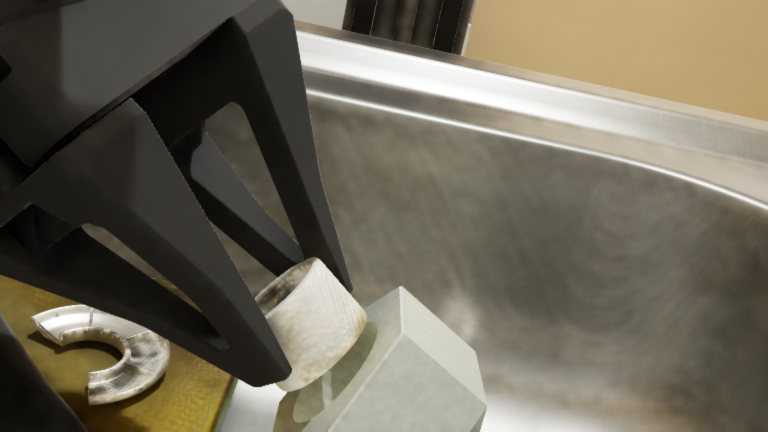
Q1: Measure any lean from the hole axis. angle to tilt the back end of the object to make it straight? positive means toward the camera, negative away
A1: -1.8°
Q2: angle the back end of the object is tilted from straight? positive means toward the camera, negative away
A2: +1.8°
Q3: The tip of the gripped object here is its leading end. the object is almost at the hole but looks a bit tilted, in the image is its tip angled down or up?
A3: its tip is angled down.
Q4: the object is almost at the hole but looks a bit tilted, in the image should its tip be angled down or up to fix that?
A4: its tip should be angled up.
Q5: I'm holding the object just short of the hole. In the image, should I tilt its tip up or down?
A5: Up
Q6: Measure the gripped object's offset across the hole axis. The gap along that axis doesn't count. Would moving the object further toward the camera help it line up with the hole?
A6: Yes
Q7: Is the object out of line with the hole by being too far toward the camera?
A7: No
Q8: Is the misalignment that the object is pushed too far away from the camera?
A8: Yes
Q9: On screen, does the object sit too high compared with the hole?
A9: Yes
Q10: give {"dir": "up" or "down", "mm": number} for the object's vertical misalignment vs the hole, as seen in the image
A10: {"dir": "up", "mm": 2.0}
